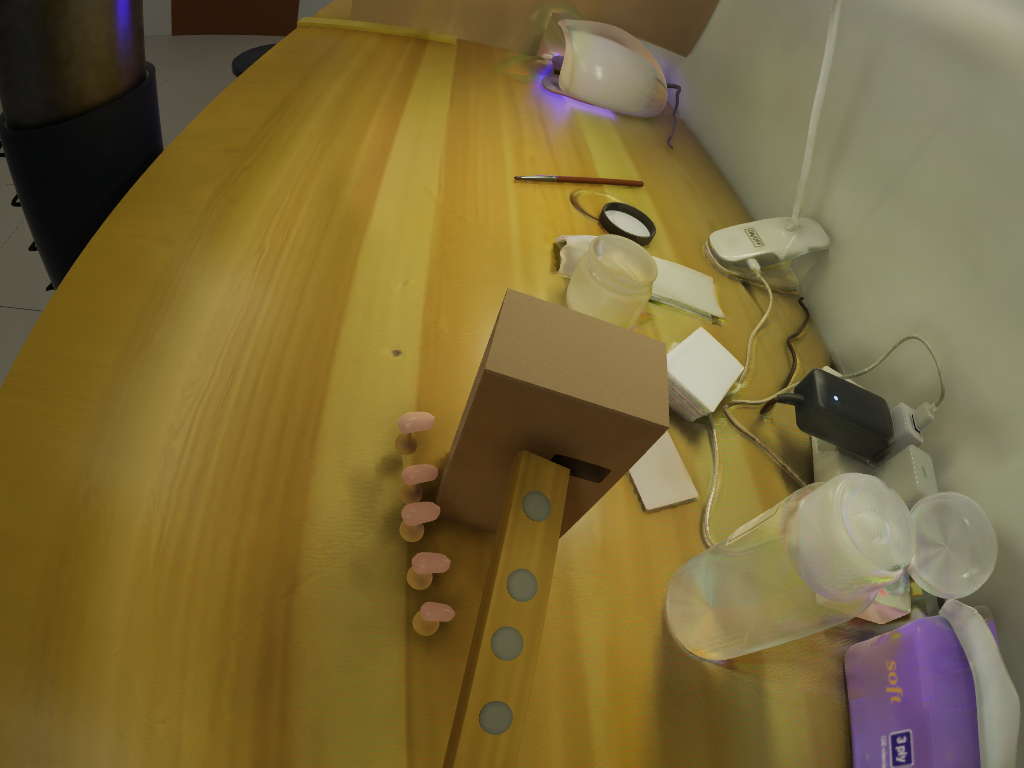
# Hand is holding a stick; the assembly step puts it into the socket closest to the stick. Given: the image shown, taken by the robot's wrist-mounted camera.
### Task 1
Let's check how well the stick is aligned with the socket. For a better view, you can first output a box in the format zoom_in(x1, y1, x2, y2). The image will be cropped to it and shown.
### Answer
zoom_in(340, 350, 630, 640)
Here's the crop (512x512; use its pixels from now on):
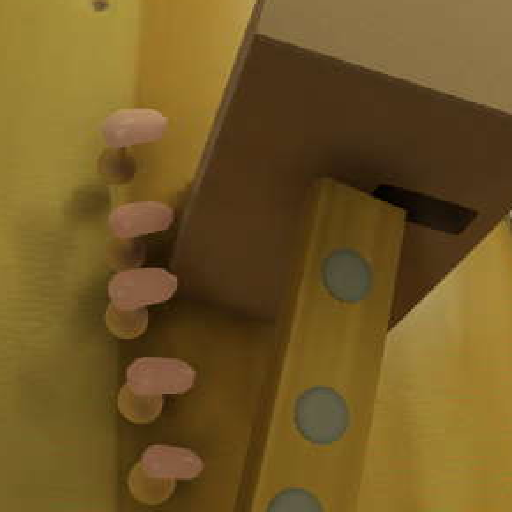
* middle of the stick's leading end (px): [356, 199]
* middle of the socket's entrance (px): [421, 210]
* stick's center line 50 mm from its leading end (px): [304, 464]
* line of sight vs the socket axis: 59 degrees
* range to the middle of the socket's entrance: 17.6 cm
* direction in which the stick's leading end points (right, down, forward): [0.19, -0.79, 0.58]
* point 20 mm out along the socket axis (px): [410, 301]
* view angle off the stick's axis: 63 degrees

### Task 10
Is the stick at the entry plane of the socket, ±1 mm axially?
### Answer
no
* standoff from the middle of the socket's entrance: 5 mm
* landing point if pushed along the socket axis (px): [360, 175]

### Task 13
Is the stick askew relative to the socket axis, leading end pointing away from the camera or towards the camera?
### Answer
towards

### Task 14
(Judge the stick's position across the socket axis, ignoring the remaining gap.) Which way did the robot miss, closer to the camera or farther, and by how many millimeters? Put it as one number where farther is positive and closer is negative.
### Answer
-9 mm

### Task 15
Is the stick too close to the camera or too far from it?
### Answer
Too close

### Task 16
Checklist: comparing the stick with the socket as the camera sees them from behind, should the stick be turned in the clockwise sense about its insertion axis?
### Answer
No

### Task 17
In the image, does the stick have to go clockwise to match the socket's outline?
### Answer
No.

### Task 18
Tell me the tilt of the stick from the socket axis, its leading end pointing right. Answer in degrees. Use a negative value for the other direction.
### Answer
+1
